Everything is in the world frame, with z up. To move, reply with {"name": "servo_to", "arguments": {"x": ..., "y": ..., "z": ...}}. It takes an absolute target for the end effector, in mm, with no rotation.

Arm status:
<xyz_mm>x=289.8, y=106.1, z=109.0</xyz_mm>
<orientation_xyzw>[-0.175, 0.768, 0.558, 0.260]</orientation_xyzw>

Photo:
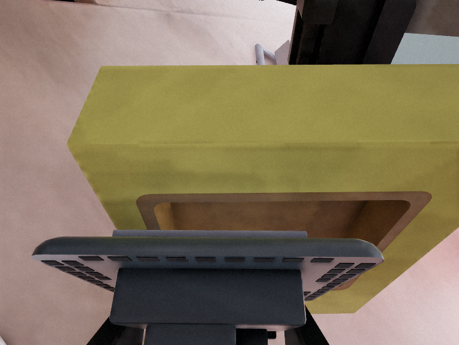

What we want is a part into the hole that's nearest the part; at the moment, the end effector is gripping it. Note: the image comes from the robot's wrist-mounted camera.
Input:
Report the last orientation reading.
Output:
[-0.175, 0.768, 0.558, 0.260]
